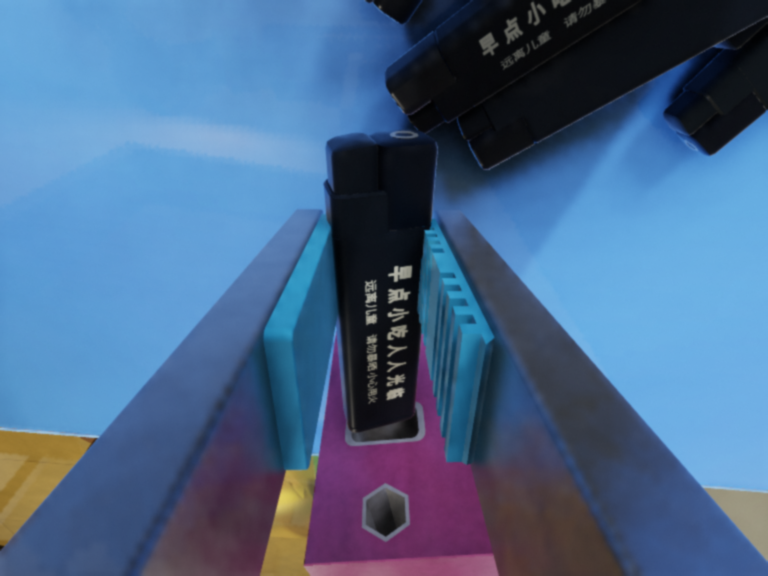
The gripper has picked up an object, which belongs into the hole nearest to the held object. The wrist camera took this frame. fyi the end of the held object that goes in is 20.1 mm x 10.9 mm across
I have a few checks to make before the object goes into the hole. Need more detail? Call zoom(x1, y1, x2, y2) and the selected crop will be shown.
zoom(210, 110, 610, 510)
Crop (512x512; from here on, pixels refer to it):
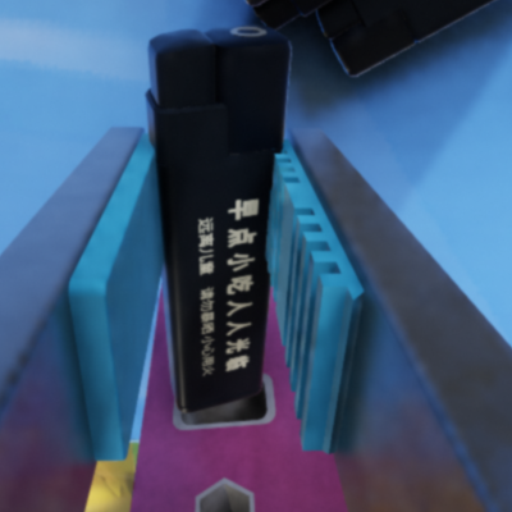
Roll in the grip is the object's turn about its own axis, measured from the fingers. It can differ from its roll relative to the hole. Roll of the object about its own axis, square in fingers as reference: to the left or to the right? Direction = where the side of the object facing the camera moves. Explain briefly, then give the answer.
Across its leading end, its midline runs from [173, 397] to [256, 376]
Square in the fingers, that would run from [173, 386] to [259, 386]
So it's rolled about 16° to the right
Final answer: right
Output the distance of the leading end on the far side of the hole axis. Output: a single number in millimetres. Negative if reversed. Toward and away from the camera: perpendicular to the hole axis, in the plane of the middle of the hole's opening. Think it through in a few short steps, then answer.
Leading end at [216, 386], hole at [223, 400]
Gap along the axis ≈ 9.9 mm
Pushed straight in, it lands at [221, 410]
Its miss has a component of 9.4 px nearer to the camera
Scale that way ≈ 3.58 px/mm
Offset = 9.4 / 3.58 = 2.6 mm
Final answer: -2.6
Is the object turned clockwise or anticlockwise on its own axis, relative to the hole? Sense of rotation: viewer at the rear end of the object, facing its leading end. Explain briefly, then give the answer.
Across its leading end, its midline runs from [173, 397] to [256, 376]
Matched to the hole, that would run from [173, 386] to [259, 386]
So it's rolled about 16° anticlockwise
Final answer: anticlockwise
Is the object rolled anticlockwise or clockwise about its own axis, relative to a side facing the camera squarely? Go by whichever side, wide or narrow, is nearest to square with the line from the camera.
anticlockwise
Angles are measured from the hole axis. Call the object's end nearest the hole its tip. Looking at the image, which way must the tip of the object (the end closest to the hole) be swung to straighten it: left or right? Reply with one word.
right
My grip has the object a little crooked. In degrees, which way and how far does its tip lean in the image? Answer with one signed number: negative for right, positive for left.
8°
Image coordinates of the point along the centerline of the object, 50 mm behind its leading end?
[215, 206]
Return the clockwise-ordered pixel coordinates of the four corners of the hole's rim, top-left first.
[183, 383], [264, 376], [268, 419], [180, 426]
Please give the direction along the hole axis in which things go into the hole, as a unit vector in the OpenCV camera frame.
[0.13, 0.79, 0.59]
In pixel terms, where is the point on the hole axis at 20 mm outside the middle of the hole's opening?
[212, 349]
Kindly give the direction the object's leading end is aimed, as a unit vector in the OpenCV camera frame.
[-0.01, 0.81, 0.58]
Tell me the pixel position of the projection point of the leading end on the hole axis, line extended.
[218, 376]
